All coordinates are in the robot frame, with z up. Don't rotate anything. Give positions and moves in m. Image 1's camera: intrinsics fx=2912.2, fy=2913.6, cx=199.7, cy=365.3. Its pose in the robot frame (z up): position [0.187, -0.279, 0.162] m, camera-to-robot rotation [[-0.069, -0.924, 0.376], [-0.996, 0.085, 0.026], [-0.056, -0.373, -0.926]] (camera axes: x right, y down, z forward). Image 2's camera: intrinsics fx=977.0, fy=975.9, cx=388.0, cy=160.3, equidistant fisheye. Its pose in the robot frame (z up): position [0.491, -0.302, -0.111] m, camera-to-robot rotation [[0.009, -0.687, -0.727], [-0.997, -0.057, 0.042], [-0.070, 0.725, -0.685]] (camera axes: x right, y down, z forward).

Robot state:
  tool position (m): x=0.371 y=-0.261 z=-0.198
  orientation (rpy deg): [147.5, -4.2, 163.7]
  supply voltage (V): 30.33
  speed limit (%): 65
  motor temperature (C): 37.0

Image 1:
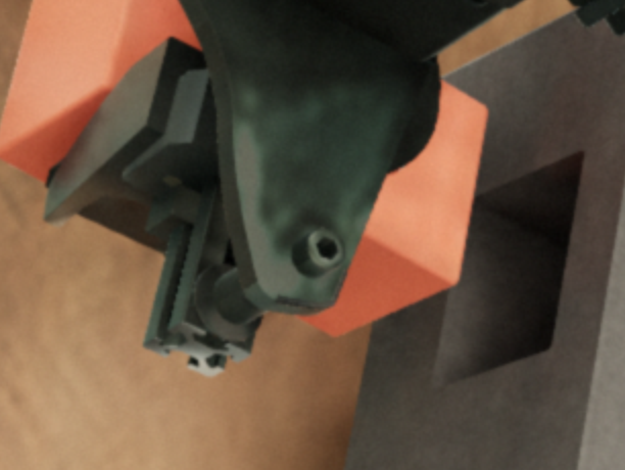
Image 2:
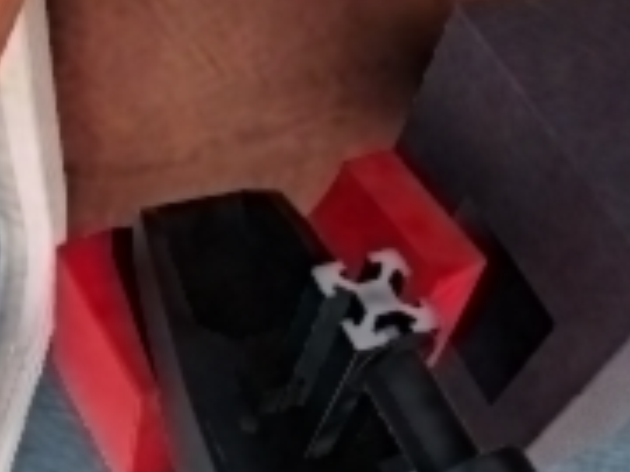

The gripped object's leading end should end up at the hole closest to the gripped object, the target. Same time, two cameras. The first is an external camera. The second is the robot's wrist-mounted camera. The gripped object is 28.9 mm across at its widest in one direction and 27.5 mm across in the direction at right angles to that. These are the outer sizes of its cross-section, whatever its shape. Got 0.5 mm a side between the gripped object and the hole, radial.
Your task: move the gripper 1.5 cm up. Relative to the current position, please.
x=0.000 y=0.000 z=0.015

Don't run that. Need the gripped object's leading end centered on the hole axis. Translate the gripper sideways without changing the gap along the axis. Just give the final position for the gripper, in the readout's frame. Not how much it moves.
x=0.364 y=-0.265 z=-0.190
